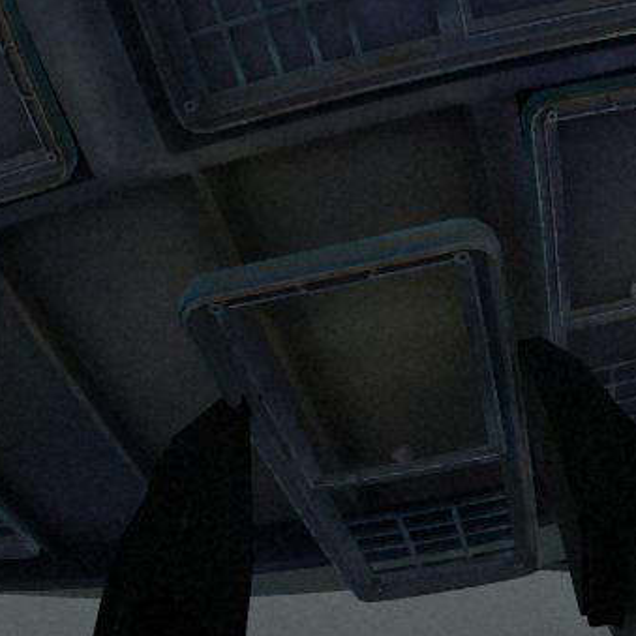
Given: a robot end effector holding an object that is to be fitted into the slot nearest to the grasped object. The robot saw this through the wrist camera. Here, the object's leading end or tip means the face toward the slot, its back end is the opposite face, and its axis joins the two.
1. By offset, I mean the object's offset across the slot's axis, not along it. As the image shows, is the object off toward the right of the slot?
No
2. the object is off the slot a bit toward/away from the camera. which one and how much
toward, 3.1 mm
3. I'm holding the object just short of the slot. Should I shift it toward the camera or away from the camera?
I should shift it away from the camera.
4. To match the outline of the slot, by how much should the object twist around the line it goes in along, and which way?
Anticlockwise, 2°.
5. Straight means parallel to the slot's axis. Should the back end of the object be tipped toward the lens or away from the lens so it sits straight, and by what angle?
Toward the lens, 5°
